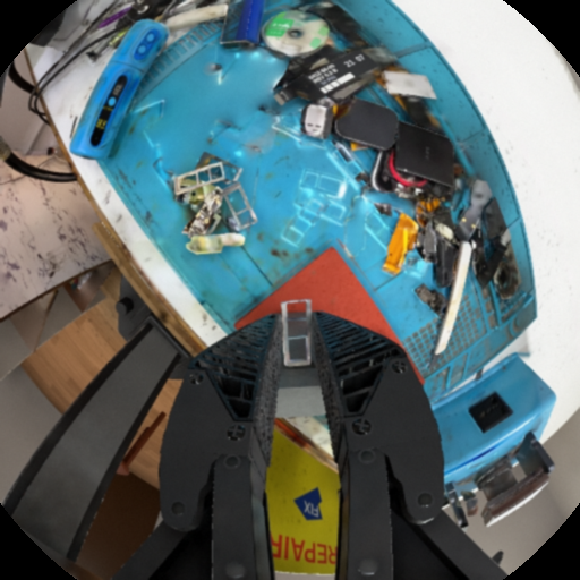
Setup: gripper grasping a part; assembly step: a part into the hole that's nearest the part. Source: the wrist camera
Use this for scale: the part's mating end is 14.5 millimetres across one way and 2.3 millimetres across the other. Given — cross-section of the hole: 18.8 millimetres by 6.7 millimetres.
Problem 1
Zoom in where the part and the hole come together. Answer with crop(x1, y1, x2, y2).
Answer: crop(230, 280, 370, 420)
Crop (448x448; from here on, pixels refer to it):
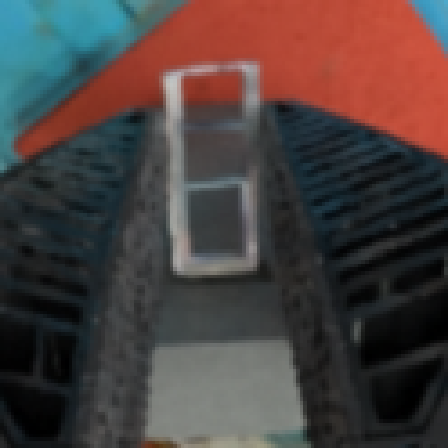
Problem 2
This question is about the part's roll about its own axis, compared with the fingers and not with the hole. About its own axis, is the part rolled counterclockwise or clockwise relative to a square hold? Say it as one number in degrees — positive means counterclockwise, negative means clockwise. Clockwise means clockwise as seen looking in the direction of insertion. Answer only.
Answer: +4
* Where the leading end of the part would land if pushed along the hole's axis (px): x=216, y=281
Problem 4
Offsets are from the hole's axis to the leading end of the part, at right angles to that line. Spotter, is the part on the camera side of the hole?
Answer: Yes
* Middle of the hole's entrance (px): x=217, y=272
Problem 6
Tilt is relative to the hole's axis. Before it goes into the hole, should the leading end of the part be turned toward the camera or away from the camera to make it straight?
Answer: away
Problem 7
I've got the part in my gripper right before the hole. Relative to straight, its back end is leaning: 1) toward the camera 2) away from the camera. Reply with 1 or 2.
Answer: 2
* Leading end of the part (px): x=215, y=271
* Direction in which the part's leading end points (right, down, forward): [0.04, 0.96, 0.29]
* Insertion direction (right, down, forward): [0.03, 0.93, 0.36]
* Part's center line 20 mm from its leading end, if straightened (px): x=213, y=170
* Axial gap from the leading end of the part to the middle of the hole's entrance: 2 mm
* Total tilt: 4 degrees
